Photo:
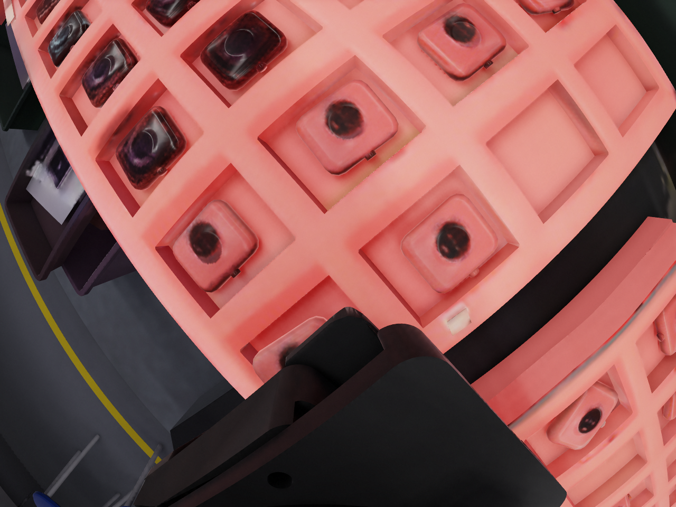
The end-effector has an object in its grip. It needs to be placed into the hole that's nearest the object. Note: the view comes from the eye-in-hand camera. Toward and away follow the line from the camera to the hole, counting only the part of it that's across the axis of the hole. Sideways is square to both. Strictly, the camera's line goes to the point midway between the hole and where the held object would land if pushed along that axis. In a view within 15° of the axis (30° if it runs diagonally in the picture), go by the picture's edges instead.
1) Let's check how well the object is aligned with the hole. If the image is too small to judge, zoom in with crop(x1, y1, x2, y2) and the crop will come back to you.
crop(210, 200, 510, 500)
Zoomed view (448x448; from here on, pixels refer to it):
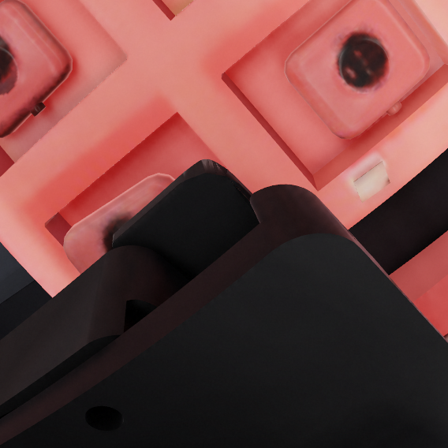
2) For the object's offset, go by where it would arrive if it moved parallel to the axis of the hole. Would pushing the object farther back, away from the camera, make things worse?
Yes
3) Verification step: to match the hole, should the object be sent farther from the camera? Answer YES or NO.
NO
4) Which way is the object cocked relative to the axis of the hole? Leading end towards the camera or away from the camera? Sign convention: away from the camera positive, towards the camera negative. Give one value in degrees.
5
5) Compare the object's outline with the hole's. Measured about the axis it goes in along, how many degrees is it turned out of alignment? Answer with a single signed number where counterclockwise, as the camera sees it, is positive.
-6 degrees
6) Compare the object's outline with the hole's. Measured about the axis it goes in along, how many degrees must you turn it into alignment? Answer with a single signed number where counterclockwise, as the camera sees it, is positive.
+6 degrees
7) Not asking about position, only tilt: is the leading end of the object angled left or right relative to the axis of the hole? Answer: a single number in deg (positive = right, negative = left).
-4
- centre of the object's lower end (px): (143, 243)
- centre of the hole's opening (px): (154, 226)
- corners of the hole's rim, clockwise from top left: (42, 224), (176, 110), (276, 223), (137, 321)
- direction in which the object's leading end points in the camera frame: [-0.01, -0.07, 1.00]
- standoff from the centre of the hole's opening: 8.7 mm
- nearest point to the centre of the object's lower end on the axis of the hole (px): (150, 238)
